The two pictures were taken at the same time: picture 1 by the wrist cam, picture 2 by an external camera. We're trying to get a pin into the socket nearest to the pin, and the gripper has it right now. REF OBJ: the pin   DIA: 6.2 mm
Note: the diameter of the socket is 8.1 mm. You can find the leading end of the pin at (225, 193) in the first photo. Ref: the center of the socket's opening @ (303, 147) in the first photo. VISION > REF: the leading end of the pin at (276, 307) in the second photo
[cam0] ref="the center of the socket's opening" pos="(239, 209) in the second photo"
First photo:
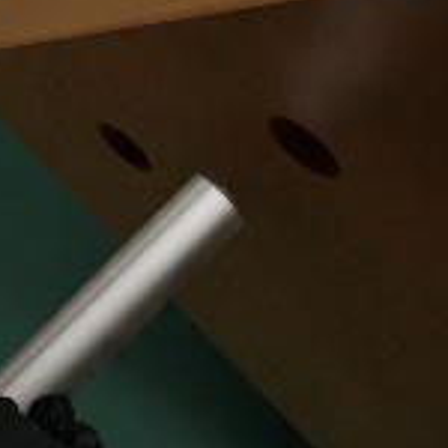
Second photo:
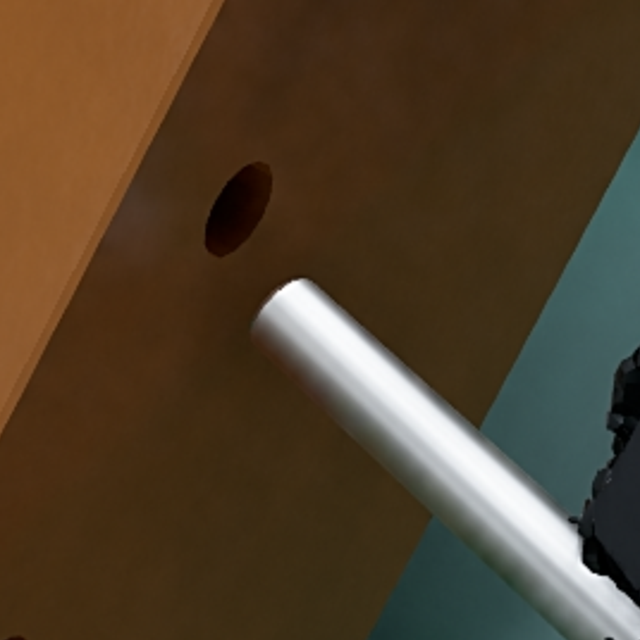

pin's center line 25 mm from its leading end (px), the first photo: (23, 397)
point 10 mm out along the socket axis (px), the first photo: (234, 230)
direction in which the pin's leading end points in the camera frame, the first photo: [0.71, -0.68, 0.19]
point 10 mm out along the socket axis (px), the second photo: (348, 272)
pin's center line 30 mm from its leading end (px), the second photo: (599, 604)
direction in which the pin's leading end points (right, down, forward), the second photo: [-0.62, -0.57, 0.54]
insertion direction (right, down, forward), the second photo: [-0.73, -0.41, 0.55]
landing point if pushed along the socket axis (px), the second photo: (203, 263)
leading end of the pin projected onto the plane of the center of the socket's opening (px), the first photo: (271, 139)
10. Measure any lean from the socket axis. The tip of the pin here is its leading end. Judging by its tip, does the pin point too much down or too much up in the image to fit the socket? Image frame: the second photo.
up
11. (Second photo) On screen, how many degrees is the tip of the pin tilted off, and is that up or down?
11°, up
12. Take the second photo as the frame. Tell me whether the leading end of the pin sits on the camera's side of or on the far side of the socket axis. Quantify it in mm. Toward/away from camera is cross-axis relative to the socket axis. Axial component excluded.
0 mm
